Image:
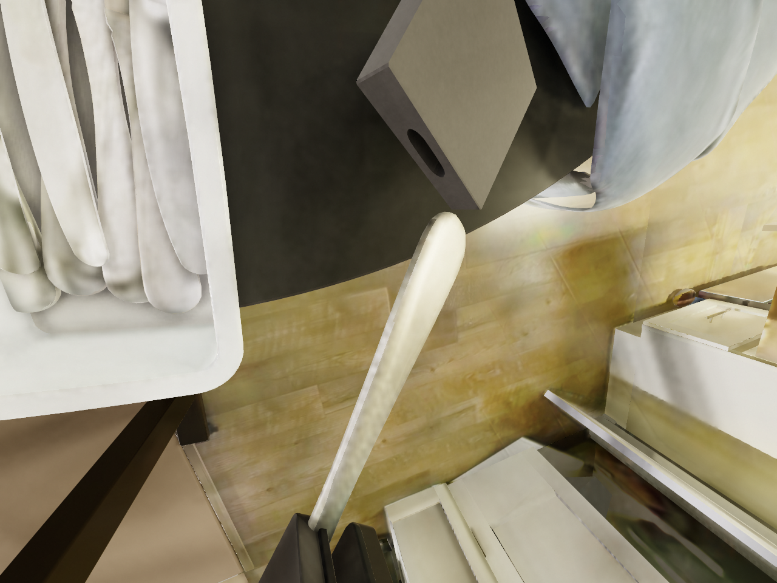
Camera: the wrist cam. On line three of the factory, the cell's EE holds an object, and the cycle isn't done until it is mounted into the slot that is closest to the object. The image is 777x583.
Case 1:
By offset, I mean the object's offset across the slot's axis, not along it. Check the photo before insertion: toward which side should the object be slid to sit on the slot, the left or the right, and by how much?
The left, 17.7 mm
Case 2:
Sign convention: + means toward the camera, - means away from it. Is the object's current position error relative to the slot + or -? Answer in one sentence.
The error is +.
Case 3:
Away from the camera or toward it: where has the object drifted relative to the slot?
Toward it
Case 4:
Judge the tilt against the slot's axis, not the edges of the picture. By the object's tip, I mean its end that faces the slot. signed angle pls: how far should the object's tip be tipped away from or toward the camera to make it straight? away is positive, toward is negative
-6°
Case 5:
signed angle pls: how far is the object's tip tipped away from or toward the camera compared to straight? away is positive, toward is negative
+6°
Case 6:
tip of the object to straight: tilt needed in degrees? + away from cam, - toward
-6°
